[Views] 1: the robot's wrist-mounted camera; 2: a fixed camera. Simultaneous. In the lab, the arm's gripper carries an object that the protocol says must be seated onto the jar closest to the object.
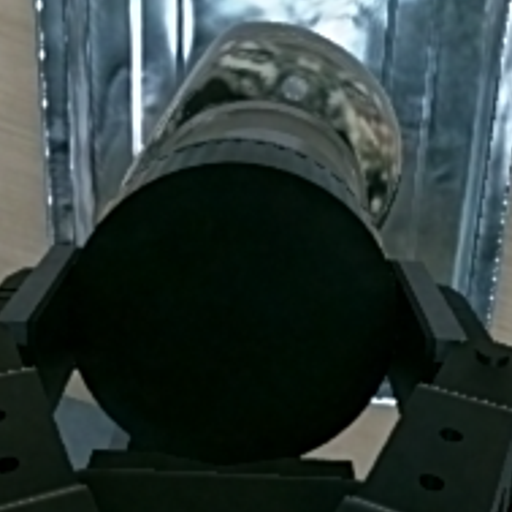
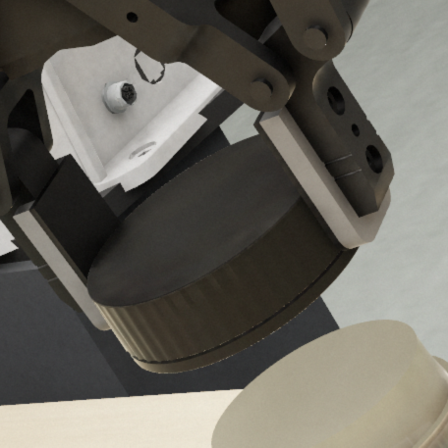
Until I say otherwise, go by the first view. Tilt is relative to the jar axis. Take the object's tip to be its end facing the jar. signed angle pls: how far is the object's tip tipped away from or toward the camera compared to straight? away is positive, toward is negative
+5°
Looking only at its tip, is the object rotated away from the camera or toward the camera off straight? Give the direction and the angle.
Away from the camera, 5°
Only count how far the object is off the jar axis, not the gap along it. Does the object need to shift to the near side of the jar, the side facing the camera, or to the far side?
far
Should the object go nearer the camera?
No
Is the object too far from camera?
No
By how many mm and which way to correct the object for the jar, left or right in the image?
3.3 mm right
